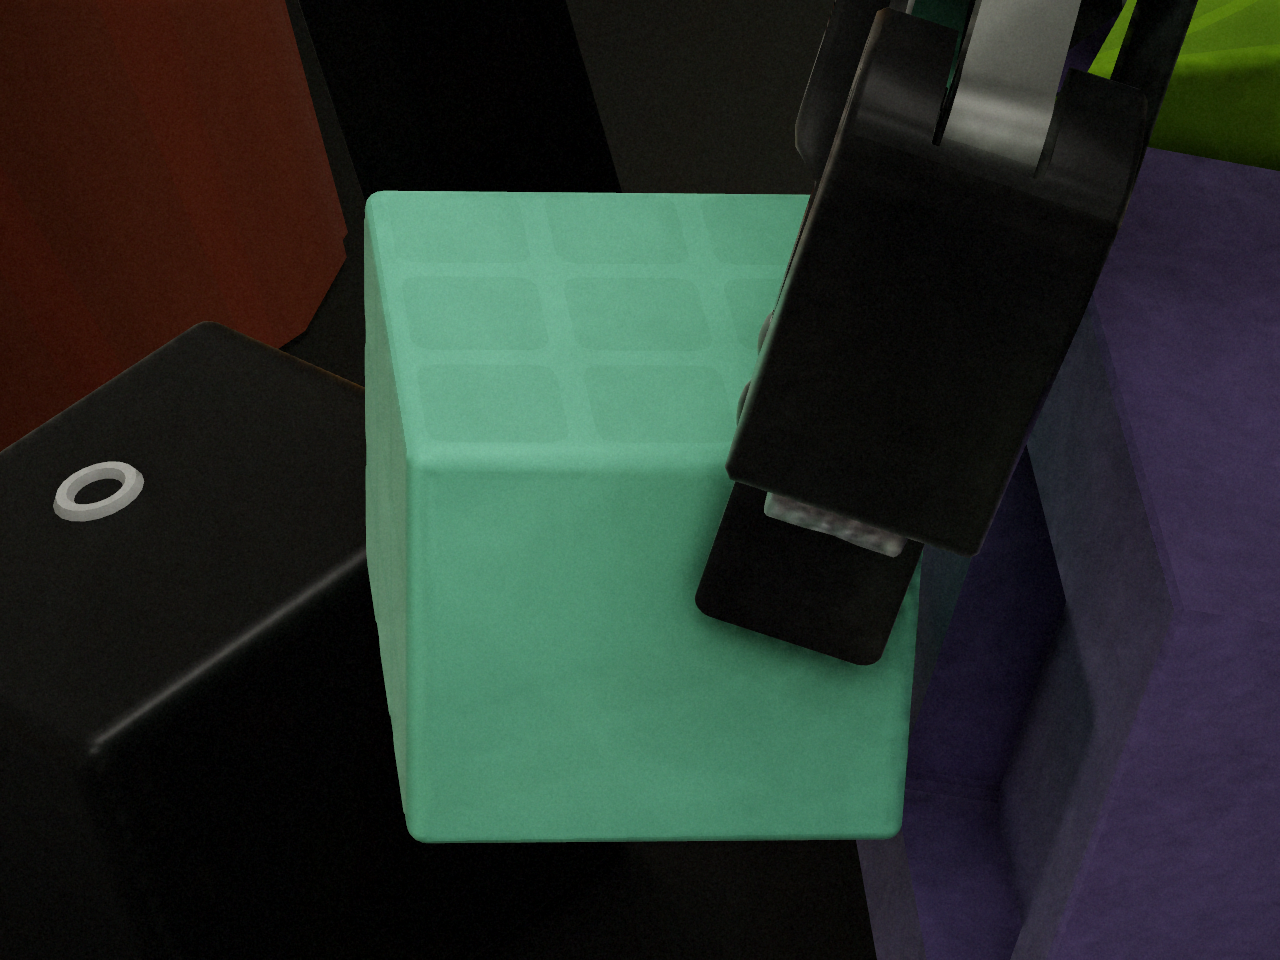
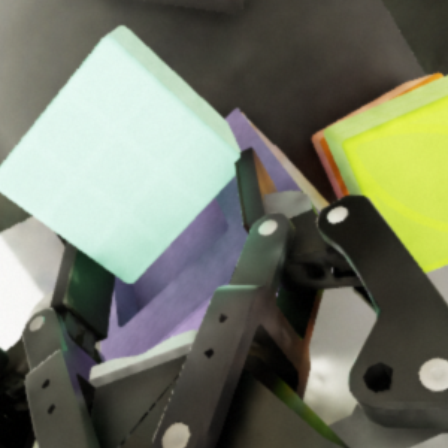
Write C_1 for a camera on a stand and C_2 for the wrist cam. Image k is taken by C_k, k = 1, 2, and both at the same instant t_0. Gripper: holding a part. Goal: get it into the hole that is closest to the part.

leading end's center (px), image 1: (874, 511)
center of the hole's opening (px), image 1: (988, 756)
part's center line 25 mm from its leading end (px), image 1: (666, 522)
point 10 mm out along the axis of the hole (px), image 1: (906, 744)
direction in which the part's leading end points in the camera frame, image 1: [0.99, -0.05, 0.12]
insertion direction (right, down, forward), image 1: [0.97, 0.16, 0.19]
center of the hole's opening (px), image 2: (162, 240)
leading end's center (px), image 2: (185, 199)
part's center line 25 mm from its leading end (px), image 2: (133, 157)
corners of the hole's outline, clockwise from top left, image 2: (109, 250), (199, 163), (230, 228), (118, 330)
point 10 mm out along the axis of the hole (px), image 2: (145, 228)
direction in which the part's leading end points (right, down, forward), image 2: [0.74, 0.60, 0.31]
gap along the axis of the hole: 15.2 mm
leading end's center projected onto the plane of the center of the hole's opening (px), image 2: (211, 220)
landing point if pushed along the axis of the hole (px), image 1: (996, 531)
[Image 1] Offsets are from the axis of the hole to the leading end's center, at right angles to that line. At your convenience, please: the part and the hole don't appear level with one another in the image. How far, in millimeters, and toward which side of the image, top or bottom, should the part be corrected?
Toward the bottom, 26.5 mm
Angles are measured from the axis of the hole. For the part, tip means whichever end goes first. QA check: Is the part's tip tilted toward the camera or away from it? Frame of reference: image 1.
The tip is tilted 4° toward the camera.
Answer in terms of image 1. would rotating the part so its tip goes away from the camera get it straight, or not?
yes
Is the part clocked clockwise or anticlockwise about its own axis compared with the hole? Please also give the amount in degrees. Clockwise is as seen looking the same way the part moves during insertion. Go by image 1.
0 degrees
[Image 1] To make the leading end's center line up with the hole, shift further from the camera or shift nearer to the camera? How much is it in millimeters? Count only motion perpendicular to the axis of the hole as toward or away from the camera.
12.2 mm nearer
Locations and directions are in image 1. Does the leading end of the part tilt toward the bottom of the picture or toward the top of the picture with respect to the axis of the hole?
up
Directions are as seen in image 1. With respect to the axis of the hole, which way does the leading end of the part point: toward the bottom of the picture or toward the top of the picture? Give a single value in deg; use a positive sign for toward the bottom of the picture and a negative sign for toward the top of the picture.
-12
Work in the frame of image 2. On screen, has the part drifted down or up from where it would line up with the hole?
Up
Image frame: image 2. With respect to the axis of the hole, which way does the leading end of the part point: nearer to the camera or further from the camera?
nearer
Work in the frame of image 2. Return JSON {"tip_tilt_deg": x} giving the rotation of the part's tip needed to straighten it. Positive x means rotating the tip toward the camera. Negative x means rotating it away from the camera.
{"tip_tilt_deg": -13}
